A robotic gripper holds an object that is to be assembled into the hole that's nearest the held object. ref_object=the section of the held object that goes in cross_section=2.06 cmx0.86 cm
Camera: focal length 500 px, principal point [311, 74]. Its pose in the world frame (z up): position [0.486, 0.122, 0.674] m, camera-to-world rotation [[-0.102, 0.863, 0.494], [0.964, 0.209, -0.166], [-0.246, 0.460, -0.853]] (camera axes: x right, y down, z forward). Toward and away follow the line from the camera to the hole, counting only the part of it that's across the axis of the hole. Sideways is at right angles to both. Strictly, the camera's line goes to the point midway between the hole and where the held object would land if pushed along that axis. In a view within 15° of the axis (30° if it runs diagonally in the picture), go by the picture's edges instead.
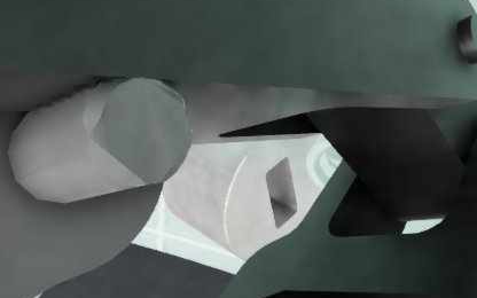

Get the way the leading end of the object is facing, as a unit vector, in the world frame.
[0.59, -0.78, -0.23]

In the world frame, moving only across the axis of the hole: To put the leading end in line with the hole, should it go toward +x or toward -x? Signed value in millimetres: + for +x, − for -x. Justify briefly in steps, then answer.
Move toward the bottom of the picture ≈ 10.5 mm, along [0.71, -0.18, 0.68]
Move further from the camera ≈ 7.0 mm, along [0.67, 0.46, -0.58]
x: 10.5 × 0.71 + 7.0 × 0.67 = 12.1 mm
Answer: 12.1

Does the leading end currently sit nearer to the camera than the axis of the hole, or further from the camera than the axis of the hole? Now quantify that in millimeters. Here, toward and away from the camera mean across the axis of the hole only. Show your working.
Leading end at [314, 167], hole at [282, 193]
Gap along the axis ≈ 12.1 mm
Pushed straight in, it lands at [283, 154]
Its miss has a component of 14.6 px nearer to the camera
Scale that way ≈ 2.08 px/mm
Offset = 14.6 / 2.08 = 7.0 mm
Answer: 7.0 mm nearer

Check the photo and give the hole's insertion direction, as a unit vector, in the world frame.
[0.22, -0.87, -0.45]

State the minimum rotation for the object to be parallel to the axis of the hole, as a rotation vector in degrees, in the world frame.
[9, 13, -20]

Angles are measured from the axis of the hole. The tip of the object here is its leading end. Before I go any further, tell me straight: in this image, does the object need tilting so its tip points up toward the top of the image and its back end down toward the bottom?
Yes

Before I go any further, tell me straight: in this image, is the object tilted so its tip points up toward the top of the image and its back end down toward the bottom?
No
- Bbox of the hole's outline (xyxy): [264, 155, 298, 230]
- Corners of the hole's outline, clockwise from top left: [264, 173], [288, 155], [298, 211], [276, 230]
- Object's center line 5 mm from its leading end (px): [328, 165]
